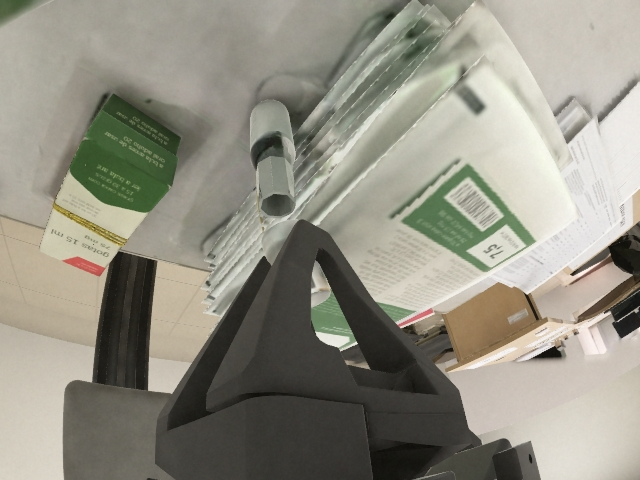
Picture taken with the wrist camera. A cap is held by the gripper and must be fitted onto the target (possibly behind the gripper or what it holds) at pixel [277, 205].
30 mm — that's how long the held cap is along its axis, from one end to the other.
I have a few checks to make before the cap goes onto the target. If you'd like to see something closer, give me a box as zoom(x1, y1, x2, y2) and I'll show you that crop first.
zoom(230, 170, 340, 280)
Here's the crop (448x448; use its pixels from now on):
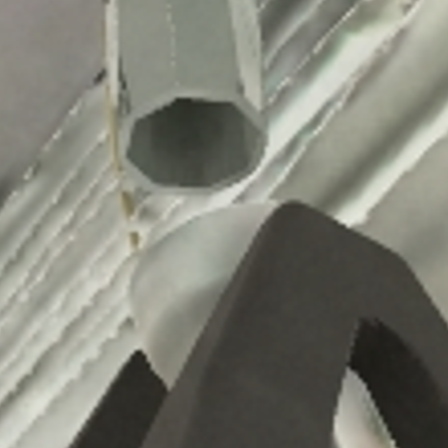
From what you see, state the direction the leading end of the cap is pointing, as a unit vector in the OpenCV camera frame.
[-0.37, -0.83, 0.41]
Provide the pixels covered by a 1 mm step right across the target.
9.5
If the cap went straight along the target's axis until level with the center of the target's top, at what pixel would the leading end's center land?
(208, 151)
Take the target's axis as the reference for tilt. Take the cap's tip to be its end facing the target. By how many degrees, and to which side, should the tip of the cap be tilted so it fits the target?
12° to the right
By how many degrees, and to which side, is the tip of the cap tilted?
12° to the left
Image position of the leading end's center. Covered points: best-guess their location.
(221, 263)
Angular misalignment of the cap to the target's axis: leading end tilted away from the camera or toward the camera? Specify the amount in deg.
Toward, 9°
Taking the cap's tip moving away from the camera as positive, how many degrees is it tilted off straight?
-9°
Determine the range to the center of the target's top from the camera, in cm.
13.5 cm
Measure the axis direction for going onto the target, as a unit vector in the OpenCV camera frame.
[-0.17, -0.79, 0.58]
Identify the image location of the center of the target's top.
(192, 145)
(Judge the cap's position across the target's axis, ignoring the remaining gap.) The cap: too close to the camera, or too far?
Too far
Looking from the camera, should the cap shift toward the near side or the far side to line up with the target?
Near side
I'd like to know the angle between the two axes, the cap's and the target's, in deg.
15°
